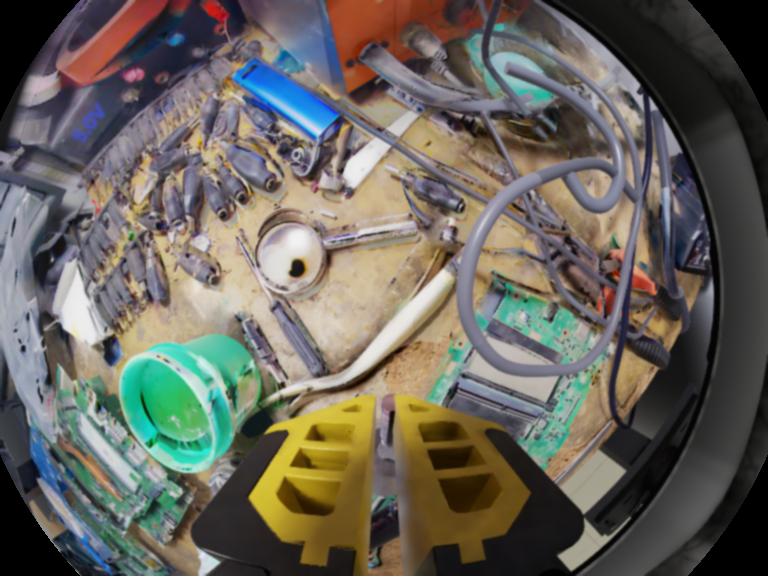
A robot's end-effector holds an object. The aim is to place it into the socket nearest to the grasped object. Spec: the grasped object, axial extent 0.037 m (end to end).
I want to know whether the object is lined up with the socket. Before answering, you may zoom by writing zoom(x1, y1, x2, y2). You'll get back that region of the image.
zoom(350, 390, 450, 490)
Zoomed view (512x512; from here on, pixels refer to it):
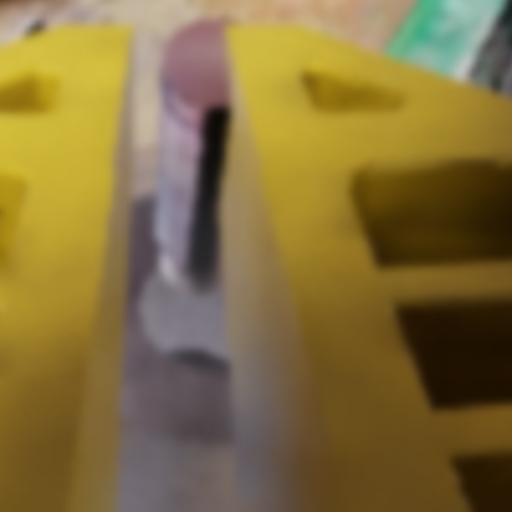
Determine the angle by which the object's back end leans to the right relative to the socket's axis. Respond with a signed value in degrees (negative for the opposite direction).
-3
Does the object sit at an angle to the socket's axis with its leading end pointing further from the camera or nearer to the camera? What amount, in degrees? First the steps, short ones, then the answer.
If it were straight, the object would be seen about 27° from end-on
It's seen about 23° from end-on
Its back end leans 27 - 23 = 4° nearer to the camera, so its leading end points further from the camera
=> 4 degrees further
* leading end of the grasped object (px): (196, 287)
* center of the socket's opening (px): (211, 308)
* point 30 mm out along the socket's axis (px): (257, 122)
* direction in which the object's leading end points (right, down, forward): [-0.02, 0.81, 0.59]
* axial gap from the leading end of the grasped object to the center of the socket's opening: 4.0 mm
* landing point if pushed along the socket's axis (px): (192, 307)
